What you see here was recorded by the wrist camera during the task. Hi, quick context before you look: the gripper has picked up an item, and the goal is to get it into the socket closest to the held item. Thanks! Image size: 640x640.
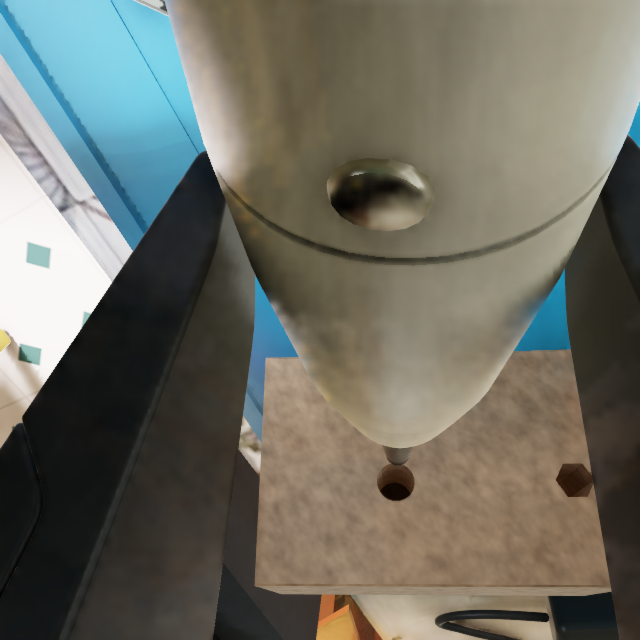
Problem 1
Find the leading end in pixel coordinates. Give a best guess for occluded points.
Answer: [397, 453]
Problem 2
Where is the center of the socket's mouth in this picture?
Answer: [395, 481]
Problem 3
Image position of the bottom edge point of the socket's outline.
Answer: [396, 501]
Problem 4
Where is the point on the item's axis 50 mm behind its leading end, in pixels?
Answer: [399, 395]
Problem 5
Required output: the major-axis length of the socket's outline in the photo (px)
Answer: 38 px
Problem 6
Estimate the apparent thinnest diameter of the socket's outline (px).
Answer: 37 px
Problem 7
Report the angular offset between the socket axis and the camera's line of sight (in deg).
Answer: 11.4°
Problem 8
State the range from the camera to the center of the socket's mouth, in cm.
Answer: 20.4 cm
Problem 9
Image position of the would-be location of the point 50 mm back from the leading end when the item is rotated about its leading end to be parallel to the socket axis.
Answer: [401, 393]
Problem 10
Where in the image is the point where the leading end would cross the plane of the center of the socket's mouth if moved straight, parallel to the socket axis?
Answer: [396, 474]
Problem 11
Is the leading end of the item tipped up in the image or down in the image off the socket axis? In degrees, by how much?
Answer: up, 0.4°
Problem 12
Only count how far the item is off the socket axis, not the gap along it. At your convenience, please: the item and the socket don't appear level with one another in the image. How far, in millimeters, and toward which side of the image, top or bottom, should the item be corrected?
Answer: Toward the bottom, 2.2 mm
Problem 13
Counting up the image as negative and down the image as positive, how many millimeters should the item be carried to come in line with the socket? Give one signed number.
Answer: +2.2 mm
